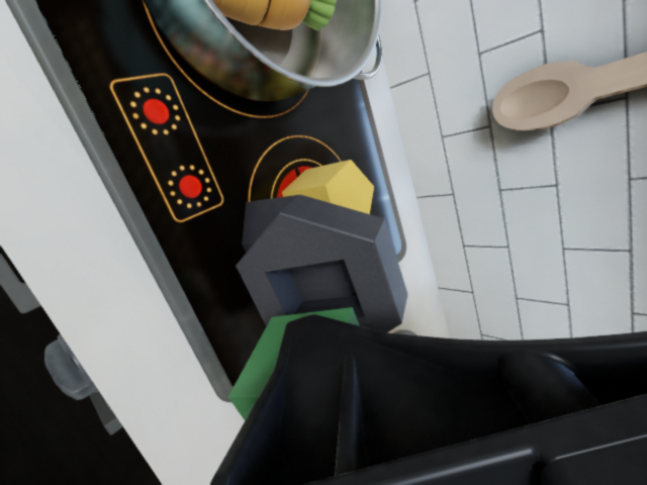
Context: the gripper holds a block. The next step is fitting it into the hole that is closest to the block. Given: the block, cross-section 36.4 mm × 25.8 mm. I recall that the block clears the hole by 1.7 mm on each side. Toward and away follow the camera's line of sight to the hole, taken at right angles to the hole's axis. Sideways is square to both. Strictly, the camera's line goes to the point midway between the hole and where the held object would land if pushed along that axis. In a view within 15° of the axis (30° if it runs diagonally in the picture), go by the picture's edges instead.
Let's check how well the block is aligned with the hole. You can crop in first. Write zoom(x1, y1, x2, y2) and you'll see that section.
zoom(210, 190, 450, 430)
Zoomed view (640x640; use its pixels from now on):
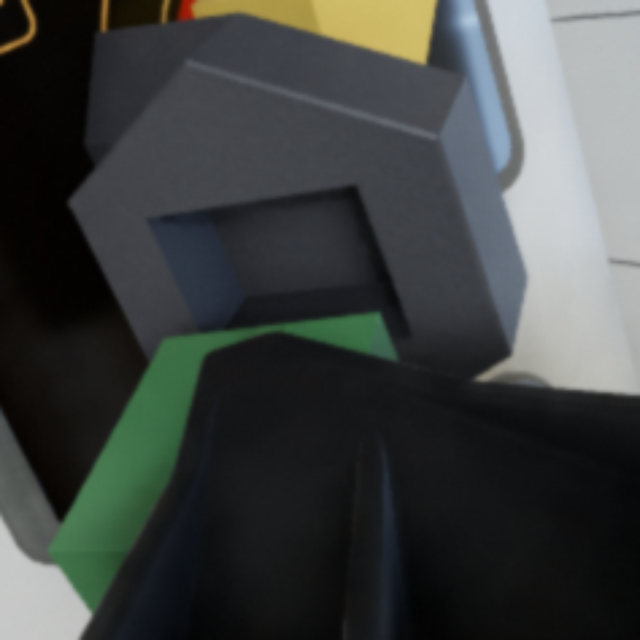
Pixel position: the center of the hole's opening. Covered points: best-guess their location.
(276, 276)
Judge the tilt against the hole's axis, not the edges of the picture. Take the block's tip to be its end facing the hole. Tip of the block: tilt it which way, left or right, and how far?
5.3° to the right
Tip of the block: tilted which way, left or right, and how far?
5.3° to the left
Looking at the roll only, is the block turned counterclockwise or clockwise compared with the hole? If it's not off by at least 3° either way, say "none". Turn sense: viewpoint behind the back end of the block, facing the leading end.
none
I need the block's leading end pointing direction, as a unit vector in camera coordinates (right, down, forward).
[0.25, -0.50, 0.83]
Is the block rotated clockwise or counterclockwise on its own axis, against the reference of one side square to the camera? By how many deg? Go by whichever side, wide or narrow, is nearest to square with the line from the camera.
Counterclockwise, 34.6°
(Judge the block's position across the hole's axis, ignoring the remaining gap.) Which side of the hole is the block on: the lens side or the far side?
the far side
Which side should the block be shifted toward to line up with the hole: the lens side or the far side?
the lens side
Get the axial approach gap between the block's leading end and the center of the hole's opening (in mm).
14.0 mm
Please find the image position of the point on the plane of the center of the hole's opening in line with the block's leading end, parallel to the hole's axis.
(323, 331)
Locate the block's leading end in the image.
(296, 388)
